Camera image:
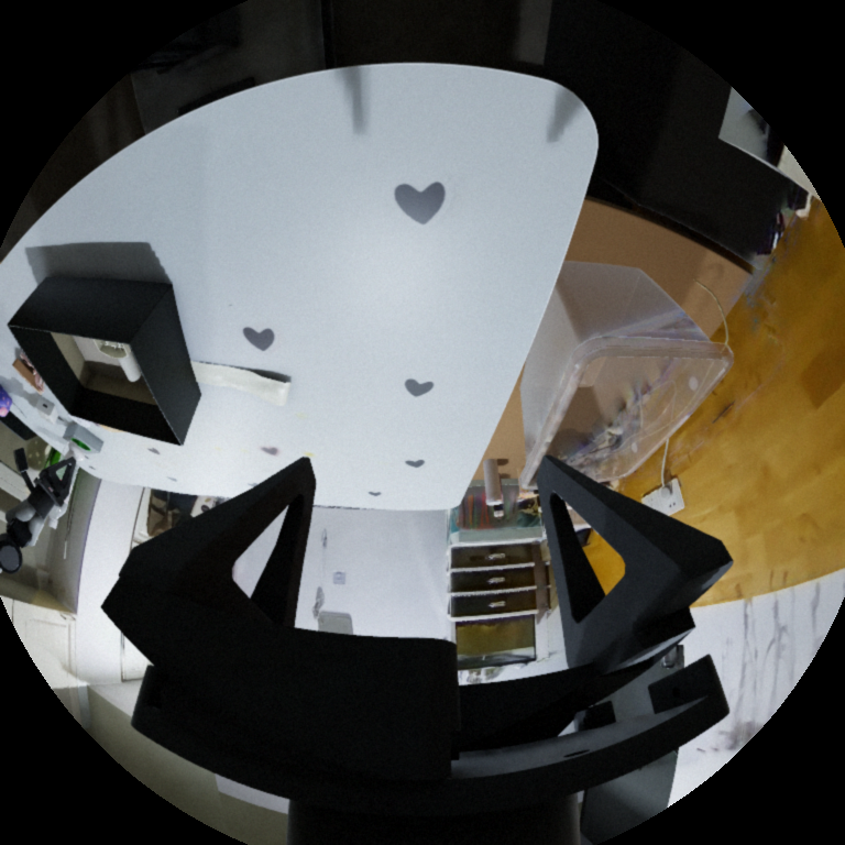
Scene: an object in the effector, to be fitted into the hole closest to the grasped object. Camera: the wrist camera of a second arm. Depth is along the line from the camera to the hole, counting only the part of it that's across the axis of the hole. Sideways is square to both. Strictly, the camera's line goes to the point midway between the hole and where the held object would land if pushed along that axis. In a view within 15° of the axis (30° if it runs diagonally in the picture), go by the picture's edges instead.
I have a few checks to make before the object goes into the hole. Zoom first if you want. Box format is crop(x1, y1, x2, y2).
crop(20, 390, 140, 510)
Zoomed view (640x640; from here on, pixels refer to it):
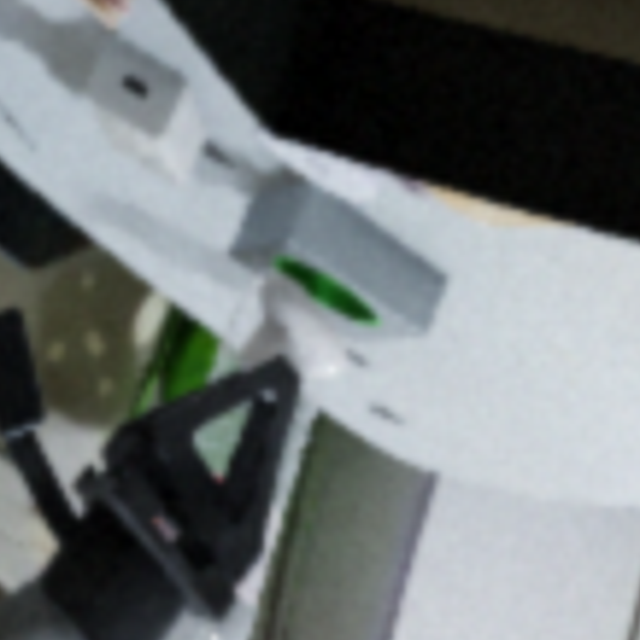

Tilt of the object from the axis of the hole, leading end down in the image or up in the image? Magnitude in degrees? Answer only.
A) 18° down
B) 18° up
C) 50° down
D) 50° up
A

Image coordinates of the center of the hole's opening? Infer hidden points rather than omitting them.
(326, 291)

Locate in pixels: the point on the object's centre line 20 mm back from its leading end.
(281, 352)

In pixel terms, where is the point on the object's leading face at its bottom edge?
(348, 361)

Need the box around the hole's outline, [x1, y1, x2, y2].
[278, 259, 374, 322]

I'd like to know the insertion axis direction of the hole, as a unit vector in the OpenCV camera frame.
[-0.01, -0.85, 0.53]

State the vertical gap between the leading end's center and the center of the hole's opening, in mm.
13.6 mm

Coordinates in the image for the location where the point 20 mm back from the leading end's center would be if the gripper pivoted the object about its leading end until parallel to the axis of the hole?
(292, 363)

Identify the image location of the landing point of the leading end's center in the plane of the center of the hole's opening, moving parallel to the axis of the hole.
(321, 287)
